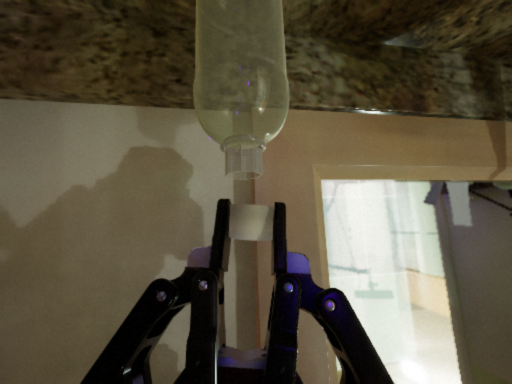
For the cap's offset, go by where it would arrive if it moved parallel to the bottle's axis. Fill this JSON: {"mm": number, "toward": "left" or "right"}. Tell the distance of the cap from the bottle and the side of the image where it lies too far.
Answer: {"mm": 4.6, "toward": "right"}

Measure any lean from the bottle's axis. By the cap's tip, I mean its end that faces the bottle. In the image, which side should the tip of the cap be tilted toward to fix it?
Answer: Left

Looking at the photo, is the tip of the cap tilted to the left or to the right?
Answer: To the right.
